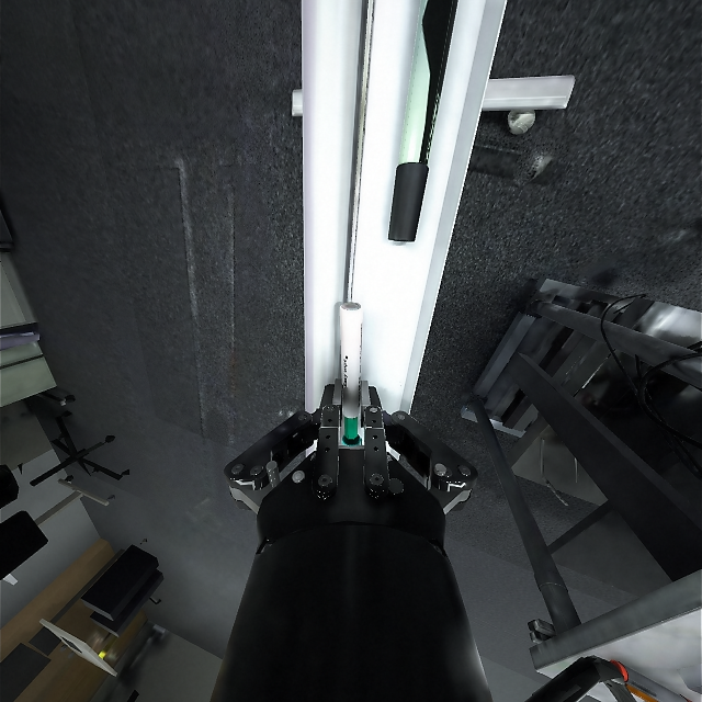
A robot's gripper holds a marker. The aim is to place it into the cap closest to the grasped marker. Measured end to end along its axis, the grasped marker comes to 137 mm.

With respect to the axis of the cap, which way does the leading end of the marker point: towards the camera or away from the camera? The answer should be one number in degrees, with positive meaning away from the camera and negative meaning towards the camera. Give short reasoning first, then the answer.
If it were straight, the marker would be seen about 46° from end-on
It's seen about 37° from end-on
Its back end leans 46 - 37 = 9° towards the camera, so its leading end points away from the camera
Final answer: 9
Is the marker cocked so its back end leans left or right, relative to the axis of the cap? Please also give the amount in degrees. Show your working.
Leading end at (351, 433)
50 mm back along its center line: (351, 397)
If it were straight, that would be at (351, 392)
The difference has a component of 0.1 px left
At about 1.09 px/mm, that's 0.1 / 1.09 = 0.1 mm
Its back end leans asin(0.1 / 50) = 0° that way
Final answer: 0°
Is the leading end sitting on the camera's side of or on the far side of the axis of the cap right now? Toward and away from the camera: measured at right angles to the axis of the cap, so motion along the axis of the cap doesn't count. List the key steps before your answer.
Leading end at (351, 433), cap at (351, 438)
Gap along the axis ≈ 3.0 mm
Pushed straight in, it lands at (351, 435)
Its miss has a component of 3.0 px away from the camera
Scale that way ≈ 0.74 px/mm
Offset = 3.0 / 0.74 = 4.1 mm
Final answer: Far side
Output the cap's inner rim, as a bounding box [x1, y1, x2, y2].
[343, 433, 358, 444]
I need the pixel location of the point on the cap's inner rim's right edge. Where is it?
(358, 438)
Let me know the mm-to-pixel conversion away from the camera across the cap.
0.8
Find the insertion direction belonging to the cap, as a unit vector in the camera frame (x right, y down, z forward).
[0.00, 0.92, 0.40]
